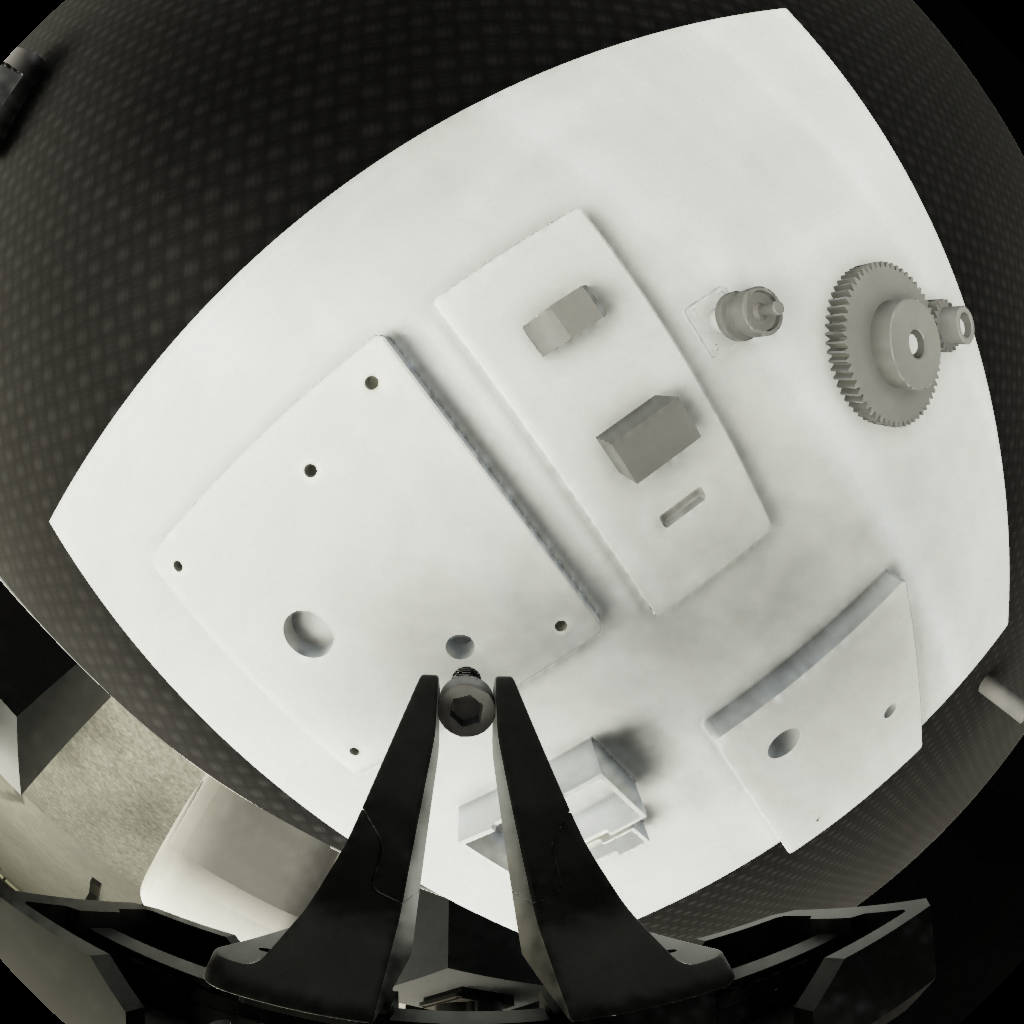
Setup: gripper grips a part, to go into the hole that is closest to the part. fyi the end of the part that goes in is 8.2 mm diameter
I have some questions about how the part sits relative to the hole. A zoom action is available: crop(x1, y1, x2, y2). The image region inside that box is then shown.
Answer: crop(360, 600, 550, 790)
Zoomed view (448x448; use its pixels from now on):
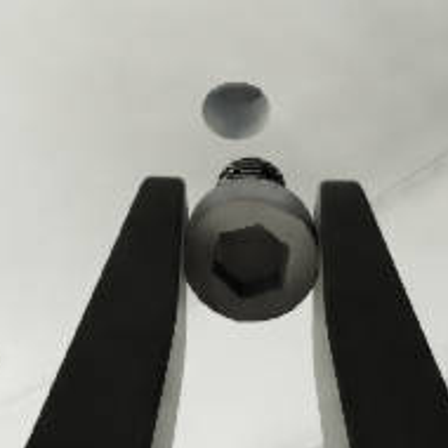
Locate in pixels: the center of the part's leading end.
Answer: (250, 189)
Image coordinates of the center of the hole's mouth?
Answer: (236, 111)
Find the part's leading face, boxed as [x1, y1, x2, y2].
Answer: [215, 156, 285, 222]
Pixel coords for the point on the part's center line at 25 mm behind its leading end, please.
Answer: (251, 252)
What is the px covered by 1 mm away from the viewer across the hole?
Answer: 6.4
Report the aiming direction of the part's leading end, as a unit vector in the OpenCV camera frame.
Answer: [-0.10, 0.11, 0.99]
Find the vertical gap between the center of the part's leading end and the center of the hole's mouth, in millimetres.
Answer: 17.4 mm
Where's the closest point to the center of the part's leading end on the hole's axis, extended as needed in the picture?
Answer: (233, 187)
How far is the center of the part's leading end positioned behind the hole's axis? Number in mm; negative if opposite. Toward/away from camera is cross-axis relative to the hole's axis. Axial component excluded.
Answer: 0.2
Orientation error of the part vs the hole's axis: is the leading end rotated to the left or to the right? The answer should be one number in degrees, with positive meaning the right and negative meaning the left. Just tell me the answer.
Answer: -0.1
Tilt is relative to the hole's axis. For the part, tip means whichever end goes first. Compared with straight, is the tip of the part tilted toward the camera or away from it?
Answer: The tip is tilted 21.1° away from the camera.
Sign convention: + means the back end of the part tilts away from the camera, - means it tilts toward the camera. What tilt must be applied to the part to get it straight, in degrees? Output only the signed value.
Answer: +21.1
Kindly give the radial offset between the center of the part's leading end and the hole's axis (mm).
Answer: 2.1 mm
